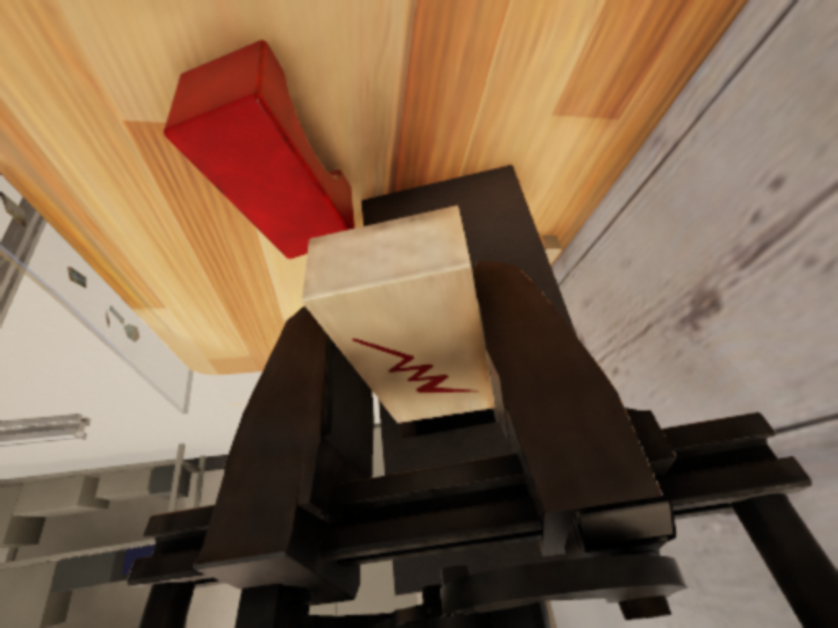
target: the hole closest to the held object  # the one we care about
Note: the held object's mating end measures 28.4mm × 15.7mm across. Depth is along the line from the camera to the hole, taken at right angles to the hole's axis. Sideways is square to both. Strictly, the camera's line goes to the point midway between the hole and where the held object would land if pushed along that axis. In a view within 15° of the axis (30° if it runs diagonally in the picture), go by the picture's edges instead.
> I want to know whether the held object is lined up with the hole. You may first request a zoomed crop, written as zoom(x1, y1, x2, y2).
zoom(350, 230, 610, 490)
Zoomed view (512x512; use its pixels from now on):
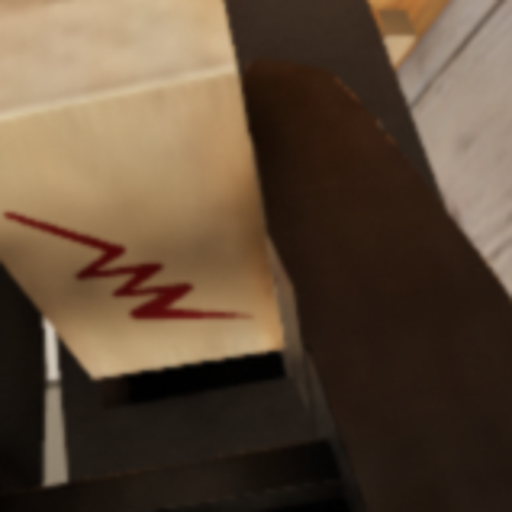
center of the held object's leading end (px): (182, 317)
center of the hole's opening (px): (188, 335)
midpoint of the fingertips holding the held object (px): (128, 165)
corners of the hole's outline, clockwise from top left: (90, 300), (270, 265), (296, 375), (102, 409)
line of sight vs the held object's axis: 25 deg
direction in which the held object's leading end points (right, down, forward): [0.21, 0.56, 0.80]
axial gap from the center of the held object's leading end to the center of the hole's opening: 11 mm
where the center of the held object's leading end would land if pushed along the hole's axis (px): (189, 335)
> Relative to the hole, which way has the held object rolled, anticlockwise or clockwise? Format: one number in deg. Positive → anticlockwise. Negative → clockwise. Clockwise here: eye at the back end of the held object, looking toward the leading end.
-2
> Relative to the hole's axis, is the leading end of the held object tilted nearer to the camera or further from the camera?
nearer
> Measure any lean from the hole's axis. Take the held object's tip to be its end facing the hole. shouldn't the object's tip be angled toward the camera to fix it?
no
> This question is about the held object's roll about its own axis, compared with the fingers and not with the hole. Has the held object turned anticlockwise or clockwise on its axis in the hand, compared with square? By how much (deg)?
2 deg clockwise
